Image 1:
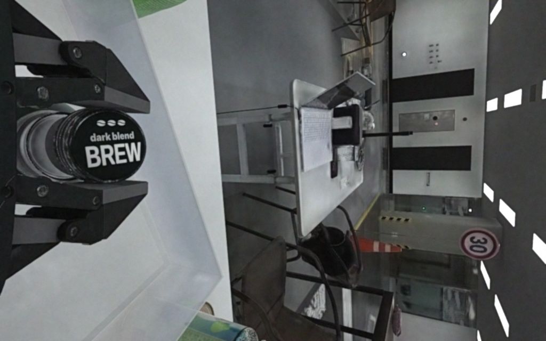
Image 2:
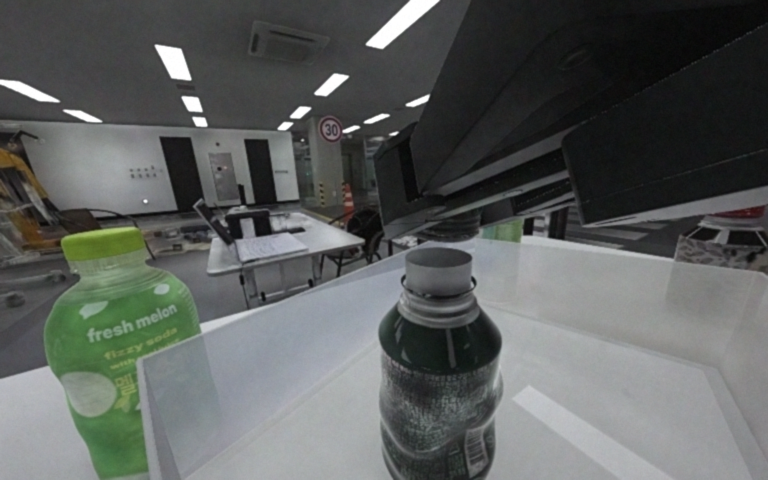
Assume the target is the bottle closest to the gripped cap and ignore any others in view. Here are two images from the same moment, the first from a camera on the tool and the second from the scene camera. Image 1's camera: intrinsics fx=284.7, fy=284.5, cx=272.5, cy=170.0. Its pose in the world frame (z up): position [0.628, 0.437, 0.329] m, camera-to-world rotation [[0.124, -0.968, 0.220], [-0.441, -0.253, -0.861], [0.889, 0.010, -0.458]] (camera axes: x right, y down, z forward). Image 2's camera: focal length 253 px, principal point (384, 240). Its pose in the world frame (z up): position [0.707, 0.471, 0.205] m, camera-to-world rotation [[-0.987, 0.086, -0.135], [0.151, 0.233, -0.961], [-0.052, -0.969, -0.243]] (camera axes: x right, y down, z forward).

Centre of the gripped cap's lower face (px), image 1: (95, 145)
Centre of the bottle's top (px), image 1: (80, 146)
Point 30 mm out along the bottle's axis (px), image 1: (115, 144)
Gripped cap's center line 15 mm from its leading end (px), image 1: (110, 145)
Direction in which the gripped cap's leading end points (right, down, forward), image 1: [-0.82, -0.07, 0.56]
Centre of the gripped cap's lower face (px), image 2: (437, 230)
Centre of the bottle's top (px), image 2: (437, 256)
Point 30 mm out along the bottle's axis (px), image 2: (437, 197)
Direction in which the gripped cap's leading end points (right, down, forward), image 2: [-0.05, 0.94, 0.33]
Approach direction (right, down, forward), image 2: [0.05, 0.97, 0.24]
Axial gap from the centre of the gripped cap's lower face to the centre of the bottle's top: 13.3 mm
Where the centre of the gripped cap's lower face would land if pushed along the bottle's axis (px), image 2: (437, 256)
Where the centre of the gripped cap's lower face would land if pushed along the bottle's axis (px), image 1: (81, 146)
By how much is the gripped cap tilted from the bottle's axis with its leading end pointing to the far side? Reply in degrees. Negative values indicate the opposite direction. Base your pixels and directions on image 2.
+4
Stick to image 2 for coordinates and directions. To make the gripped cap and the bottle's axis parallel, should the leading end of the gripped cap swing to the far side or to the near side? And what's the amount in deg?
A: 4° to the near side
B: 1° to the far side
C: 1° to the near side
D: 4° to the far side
A
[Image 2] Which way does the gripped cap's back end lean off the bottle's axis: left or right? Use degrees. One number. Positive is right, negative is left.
+7
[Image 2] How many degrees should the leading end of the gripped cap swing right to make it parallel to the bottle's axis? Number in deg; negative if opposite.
+7
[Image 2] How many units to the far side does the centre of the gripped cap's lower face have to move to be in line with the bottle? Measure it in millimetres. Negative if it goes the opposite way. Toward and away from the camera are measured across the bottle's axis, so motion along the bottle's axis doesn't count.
0.0
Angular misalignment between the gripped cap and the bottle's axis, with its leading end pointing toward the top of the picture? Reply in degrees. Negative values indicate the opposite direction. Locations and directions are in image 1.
+2
